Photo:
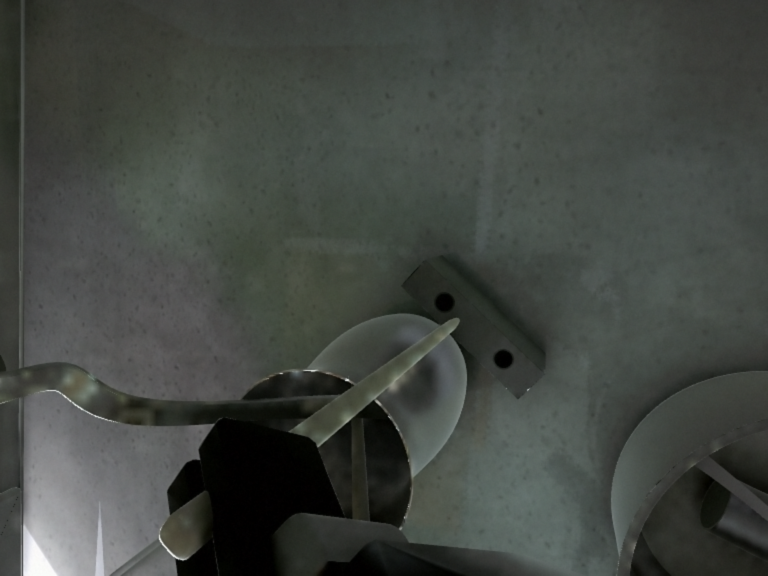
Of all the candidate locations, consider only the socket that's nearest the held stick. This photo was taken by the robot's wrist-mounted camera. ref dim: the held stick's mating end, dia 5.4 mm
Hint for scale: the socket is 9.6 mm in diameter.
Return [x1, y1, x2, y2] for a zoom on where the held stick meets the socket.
[410, 280, 510, 380]
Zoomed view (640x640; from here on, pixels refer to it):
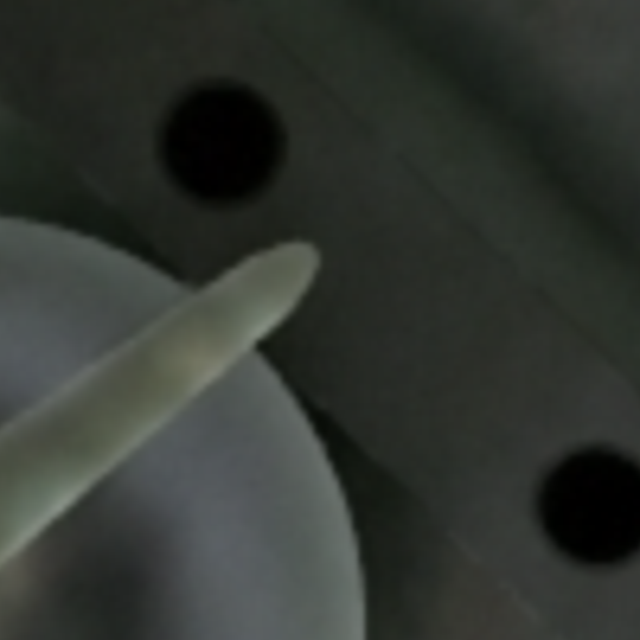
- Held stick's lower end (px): [305, 257]
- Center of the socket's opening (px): [220, 144]
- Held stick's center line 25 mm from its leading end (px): [245, 303]
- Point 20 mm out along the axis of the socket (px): [176, 175]
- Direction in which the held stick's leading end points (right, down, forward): [0.30, -0.09, 0.95]

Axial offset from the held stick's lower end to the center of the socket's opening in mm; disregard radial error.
Unclear when looking along the axis: probably 0 to 31 mm. A side view would settle it.
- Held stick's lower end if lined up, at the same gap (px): [200, 158]
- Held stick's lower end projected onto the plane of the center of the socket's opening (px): [321, 239]

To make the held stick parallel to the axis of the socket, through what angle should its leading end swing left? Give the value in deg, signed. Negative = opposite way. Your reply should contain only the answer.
2

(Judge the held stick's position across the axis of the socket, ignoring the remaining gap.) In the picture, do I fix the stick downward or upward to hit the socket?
Fix it upward in the picture.
